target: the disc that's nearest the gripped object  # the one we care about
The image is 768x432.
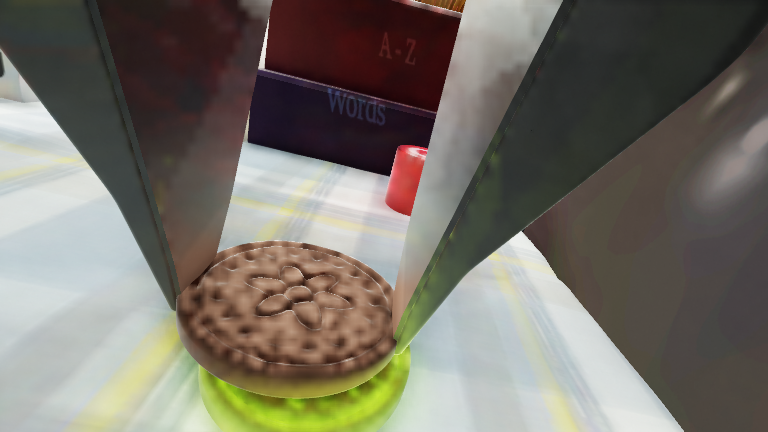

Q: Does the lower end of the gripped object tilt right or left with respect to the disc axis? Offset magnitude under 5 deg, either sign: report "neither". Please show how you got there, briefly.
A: Lower end at [296, 313]
10 mm back along its center line: [303, 277]
If it were straight, that would be at [302, 277]
The difference has a component of 0.5 px right
At about 4.73 px/mm, that's 0.5 / 4.73 = 0.1 mm
Its rear end leans asin(0.1 / 10) = 1° that way, so its lower end points left
So: neither

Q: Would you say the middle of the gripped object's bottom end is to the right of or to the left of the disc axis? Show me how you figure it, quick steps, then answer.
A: Lower end at [296, 313], disc at [314, 332]
Gap along the axis ≈ 1.5 mm
Pushed straight on, it lands at [295, 318]
Its miss has a component of 20.7 px left
Scale that way ≈ 4.52 px/mm
Offset = 20.7 / 4.52 = 4.6 mm
So: left

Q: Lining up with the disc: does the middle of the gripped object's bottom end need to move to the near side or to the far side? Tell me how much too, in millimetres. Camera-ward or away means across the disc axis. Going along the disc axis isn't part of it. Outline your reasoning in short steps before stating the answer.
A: Lower end at [296, 313], disc at [314, 332]
Gap along the axis ≈ 1.5 mm
Pushed straight on, it lands at [295, 318]
Its miss has a component of 11.7 px to the far side
Scale that way ≈ 3.16 px/mm
Offset = 11.7 / 3.16 = 3.7 mm
So: near side, 3.7 mm
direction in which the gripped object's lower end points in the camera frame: [-0.24, 0.89, 0.39]
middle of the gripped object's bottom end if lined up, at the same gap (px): [315, 327]
